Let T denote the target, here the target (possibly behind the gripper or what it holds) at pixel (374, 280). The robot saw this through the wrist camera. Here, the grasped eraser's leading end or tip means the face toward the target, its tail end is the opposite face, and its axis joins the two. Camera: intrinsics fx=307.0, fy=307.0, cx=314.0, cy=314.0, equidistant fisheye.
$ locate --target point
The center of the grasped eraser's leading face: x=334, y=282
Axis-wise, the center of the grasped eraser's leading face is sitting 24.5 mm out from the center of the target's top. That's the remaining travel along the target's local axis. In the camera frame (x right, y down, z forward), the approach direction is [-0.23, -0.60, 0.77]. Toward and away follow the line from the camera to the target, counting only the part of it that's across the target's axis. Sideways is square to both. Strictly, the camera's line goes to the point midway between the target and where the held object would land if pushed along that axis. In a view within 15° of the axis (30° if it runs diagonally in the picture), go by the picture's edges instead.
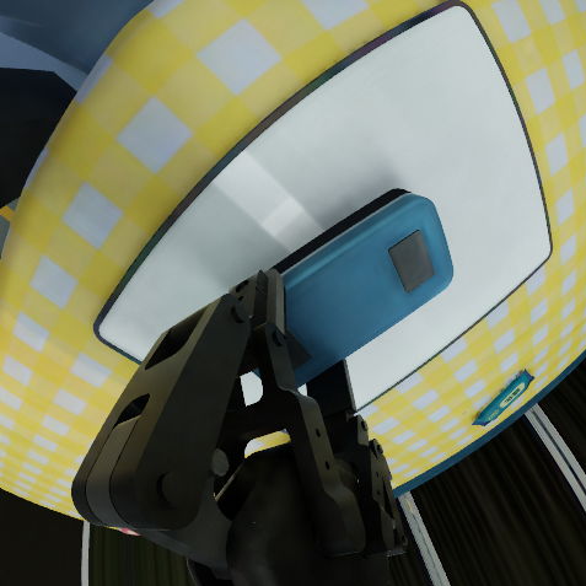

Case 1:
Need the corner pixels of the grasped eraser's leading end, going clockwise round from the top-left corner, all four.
x=211, y=309, x=403, y=180, x=433, y=263, x=274, y=370

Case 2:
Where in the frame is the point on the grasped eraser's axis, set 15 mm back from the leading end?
x=345, y=297

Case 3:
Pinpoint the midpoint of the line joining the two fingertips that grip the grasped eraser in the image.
x=296, y=330

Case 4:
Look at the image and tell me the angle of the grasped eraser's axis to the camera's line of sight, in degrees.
34.5

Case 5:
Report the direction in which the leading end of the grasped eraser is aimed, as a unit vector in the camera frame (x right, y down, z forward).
[-0.29, -0.53, 0.79]

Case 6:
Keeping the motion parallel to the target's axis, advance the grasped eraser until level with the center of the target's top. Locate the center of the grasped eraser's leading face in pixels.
x=321, y=261

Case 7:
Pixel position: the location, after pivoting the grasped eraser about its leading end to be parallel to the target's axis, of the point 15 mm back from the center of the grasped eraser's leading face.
x=343, y=299

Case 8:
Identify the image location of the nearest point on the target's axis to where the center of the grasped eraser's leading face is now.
x=390, y=302

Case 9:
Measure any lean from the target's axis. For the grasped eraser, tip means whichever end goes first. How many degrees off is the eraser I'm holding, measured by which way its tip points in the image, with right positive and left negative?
-5.0°

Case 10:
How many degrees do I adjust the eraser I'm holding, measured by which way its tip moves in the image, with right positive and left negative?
5.0°

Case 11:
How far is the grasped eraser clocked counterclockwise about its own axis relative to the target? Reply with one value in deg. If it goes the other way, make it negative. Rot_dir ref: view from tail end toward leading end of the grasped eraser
-10.5

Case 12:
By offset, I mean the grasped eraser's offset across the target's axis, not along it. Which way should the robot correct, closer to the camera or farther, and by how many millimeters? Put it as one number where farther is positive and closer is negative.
+33.6 mm

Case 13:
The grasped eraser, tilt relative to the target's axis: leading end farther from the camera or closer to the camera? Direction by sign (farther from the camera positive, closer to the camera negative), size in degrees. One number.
1.3
